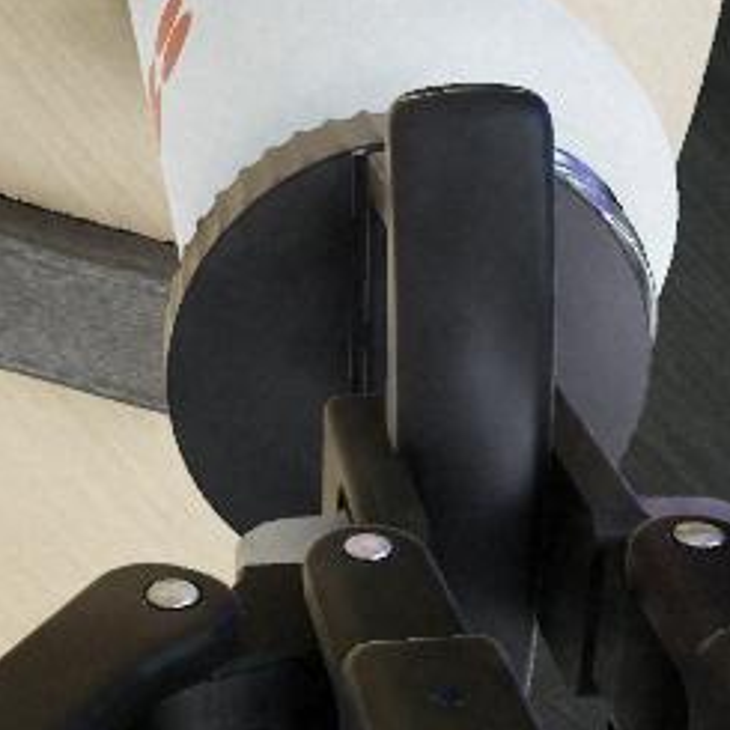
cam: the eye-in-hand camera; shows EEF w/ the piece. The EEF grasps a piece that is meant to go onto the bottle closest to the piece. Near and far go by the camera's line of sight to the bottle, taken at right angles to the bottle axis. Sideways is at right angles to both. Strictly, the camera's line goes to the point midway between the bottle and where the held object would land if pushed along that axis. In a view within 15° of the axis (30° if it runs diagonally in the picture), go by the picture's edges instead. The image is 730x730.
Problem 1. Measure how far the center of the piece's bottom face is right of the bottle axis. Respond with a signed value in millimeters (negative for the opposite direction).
-12.5
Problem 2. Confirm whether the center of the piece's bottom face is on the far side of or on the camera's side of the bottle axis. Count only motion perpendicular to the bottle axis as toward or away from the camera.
Camera's side
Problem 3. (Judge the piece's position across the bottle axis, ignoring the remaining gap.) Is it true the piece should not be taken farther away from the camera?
No
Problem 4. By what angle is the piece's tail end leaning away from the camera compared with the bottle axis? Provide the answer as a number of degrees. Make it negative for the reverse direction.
-10.3
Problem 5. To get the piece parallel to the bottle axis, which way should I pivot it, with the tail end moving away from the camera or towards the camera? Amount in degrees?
10.3° away
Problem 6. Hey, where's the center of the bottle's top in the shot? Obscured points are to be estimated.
[485, 348]
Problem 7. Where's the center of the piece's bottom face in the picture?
[386, 330]
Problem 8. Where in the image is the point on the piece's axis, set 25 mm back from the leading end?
[413, 393]
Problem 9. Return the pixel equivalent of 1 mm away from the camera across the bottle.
5.1
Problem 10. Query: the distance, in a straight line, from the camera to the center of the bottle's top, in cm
22.9 cm
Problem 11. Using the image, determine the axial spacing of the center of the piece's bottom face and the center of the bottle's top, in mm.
6.7
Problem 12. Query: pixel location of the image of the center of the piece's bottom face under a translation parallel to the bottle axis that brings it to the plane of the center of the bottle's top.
[377, 309]
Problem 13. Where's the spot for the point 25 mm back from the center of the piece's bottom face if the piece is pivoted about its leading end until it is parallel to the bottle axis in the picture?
[425, 418]
